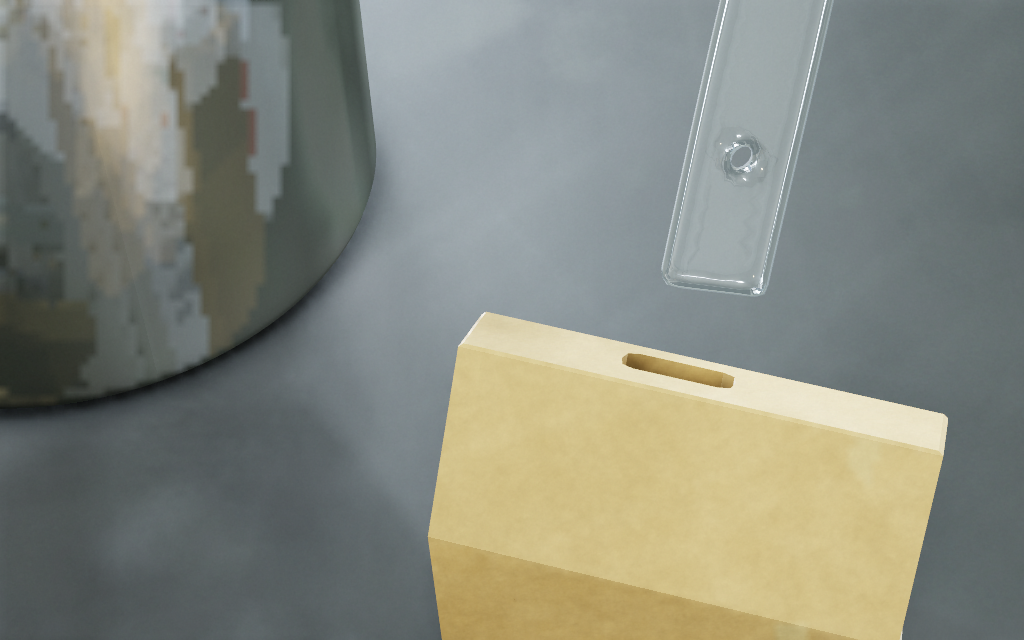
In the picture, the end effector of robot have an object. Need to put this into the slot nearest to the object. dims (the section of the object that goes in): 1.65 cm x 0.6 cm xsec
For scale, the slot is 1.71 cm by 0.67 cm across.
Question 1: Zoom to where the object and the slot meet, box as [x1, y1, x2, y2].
[394, 0, 1024, 630]
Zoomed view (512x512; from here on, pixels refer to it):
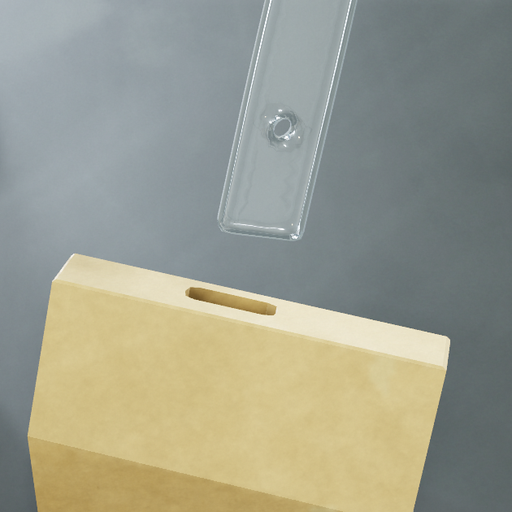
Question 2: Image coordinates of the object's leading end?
(258, 236)
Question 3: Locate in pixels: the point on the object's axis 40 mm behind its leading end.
(303, 16)
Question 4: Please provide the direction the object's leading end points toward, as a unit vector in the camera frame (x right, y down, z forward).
[-0.17, 0.95, 0.26]
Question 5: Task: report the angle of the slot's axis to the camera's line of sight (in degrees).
69.6°
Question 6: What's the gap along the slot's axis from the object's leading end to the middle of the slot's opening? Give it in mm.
12.9 mm
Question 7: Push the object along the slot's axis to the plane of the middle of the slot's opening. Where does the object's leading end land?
(244, 302)
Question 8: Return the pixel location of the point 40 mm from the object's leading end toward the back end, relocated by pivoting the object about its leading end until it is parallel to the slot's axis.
(300, 19)
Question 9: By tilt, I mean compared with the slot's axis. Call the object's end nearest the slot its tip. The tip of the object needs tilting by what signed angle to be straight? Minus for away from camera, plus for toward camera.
-5.0°
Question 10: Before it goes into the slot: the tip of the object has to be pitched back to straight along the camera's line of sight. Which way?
Away from the lens
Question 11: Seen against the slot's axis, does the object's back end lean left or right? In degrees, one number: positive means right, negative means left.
0.5
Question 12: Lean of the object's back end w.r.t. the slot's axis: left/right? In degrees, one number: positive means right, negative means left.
0.5
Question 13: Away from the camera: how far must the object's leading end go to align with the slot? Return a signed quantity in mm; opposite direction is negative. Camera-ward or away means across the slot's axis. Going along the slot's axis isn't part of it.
-0.6
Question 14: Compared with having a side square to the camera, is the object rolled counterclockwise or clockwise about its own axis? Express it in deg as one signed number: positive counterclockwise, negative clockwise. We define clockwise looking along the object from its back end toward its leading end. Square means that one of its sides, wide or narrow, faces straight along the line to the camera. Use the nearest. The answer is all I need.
19.1
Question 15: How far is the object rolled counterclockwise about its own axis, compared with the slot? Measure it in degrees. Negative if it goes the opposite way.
23.3
